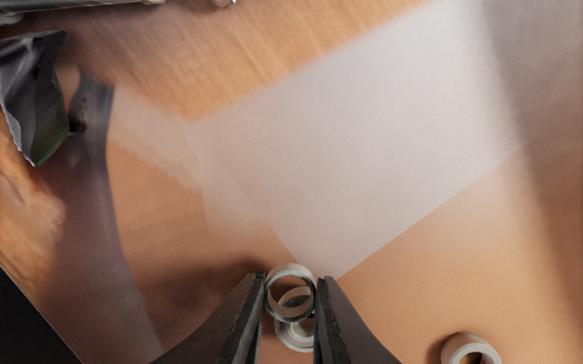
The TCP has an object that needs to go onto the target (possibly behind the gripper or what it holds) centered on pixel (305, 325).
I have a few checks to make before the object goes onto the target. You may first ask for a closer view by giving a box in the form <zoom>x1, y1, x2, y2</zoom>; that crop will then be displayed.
<zoom>180, 124, 420, 364</zoom>
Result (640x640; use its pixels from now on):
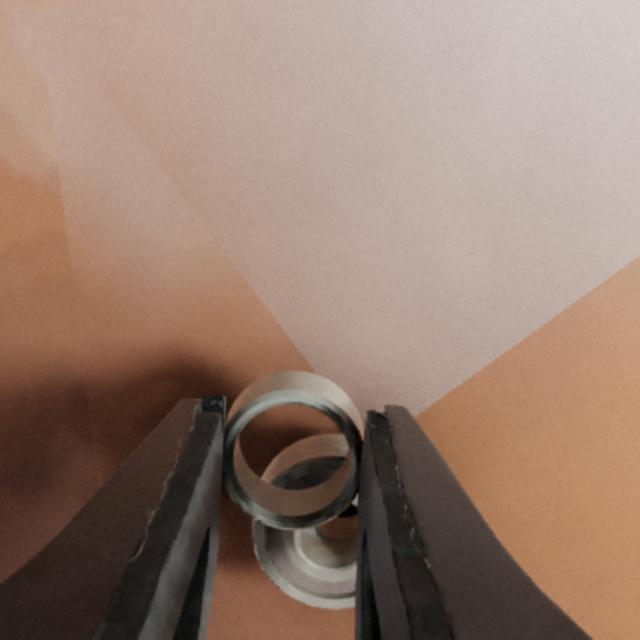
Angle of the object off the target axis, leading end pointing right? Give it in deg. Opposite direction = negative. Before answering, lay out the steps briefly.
Leading end at [294, 435]
10 mm back along its center line: [290, 476]
If it were straight, that would be at [292, 476]
The difference has a component of 1.6 px left
At about 8.76 px/mm, that's 1.6 / 8.76 = 0.2 mm
Its tail end leans asin(0.2 / 10) = 1° that way, so its leading end points right
=> 1
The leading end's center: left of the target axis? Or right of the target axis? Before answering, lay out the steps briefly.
Leading end at [294, 435], target at [333, 536]
Gap along the axis ≈ 1.9 mm
Pushed straight on, it lands at [294, 428]
Its miss has a component of 38.9 px left
Scale that way ≈ 7.69 px/mm
Offset = 38.9 / 7.69 = 5.1 mm
=> left
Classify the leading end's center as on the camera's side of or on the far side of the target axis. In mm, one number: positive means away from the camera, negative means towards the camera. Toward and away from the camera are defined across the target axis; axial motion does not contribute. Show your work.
Leading end at [294, 435], target at [333, 536]
Gap along the axis ≈ 1.9 mm
Pushed straight on, it lands at [294, 428]
Its miss has a component of 107.2 px towards the camera
Scale that way ≈ 7.25 px/mm
Offset = 107.2 / 7.25 = 14.8 mm
=> -14.8
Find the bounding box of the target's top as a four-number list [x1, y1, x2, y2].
[251, 458, 414, 611]
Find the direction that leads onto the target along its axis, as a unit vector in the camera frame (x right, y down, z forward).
[0.02, -0.12, 0.99]
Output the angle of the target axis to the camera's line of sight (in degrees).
33 degrees
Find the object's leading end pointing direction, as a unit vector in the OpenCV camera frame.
[0.04, -0.12, 0.99]
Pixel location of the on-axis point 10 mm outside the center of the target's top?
[335, 586]
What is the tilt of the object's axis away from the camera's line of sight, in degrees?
26 degrees
